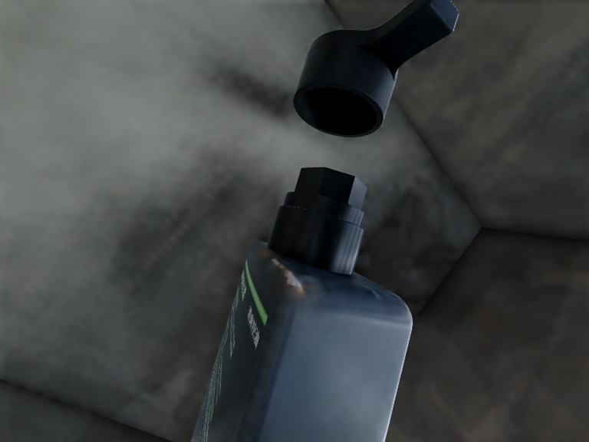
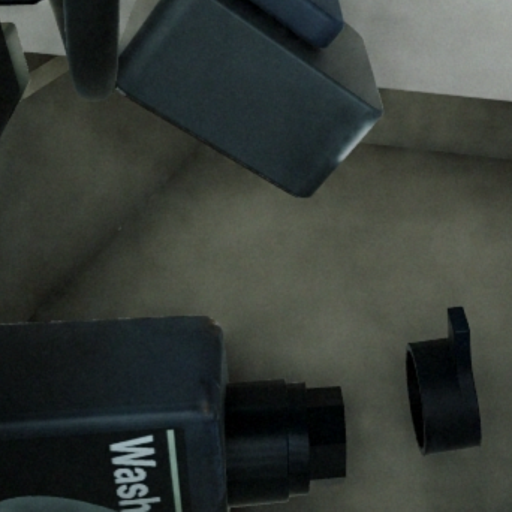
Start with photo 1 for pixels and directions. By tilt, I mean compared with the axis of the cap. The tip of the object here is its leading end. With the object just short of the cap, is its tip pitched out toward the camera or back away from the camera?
Back away from the camera
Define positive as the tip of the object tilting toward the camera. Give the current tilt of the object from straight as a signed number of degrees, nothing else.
-5
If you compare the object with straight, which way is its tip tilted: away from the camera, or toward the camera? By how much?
Away from the camera, 5 degrees
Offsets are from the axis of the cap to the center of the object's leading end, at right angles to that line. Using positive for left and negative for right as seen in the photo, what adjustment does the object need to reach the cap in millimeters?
+5 mm
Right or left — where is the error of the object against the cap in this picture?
Right
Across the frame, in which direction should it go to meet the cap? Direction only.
left
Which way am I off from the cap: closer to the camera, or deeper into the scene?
Deeper into the scene.
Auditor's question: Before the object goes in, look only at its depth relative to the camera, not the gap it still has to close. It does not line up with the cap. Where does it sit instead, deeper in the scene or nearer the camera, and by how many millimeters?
Deeper in the scene, 4 mm
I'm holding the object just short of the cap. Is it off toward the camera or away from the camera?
It's off away from the camera.
